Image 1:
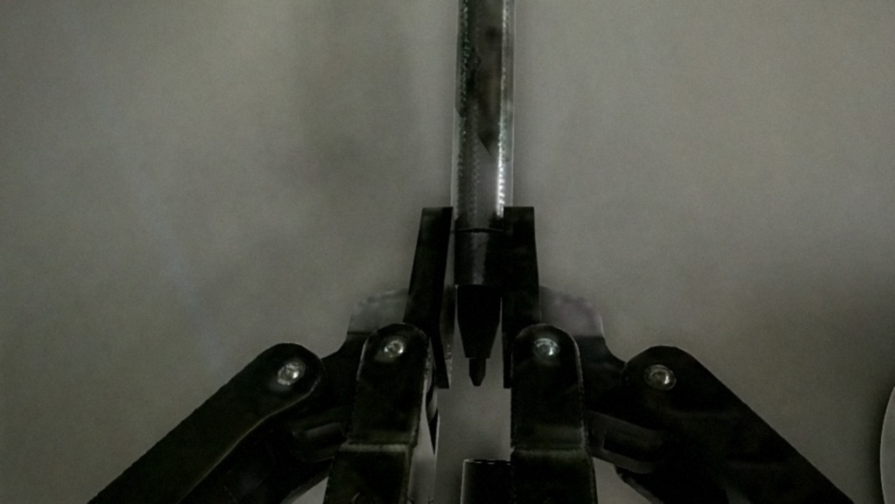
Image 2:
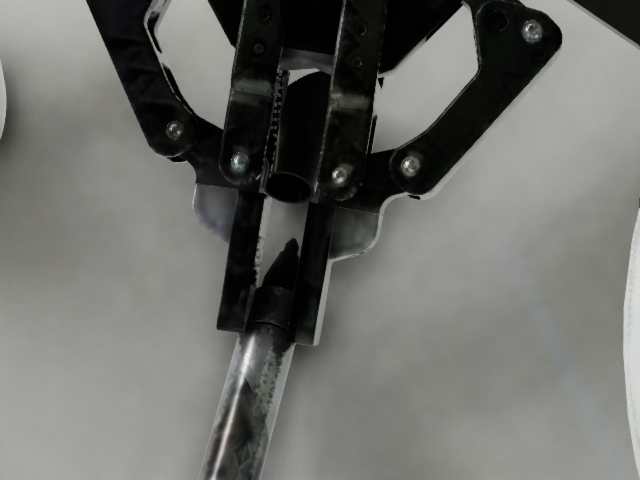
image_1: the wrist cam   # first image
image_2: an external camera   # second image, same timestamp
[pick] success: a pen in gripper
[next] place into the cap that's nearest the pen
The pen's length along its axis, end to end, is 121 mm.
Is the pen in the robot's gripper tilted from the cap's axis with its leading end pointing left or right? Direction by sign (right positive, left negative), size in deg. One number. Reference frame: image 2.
1
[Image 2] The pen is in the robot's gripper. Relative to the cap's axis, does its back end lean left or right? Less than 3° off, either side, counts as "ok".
ok
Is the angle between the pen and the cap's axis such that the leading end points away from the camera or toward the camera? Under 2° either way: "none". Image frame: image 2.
Away
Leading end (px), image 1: [476, 387]
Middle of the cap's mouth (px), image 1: [497, 461]
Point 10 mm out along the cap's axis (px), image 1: [498, 416]
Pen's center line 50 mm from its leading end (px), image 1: [482, 183]
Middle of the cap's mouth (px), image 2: [287, 187]
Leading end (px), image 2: [294, 239]
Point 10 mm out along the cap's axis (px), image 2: [280, 216]
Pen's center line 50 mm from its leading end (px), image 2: [256, 379]
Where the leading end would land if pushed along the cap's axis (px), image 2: [305, 190]
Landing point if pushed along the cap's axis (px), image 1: [474, 460]
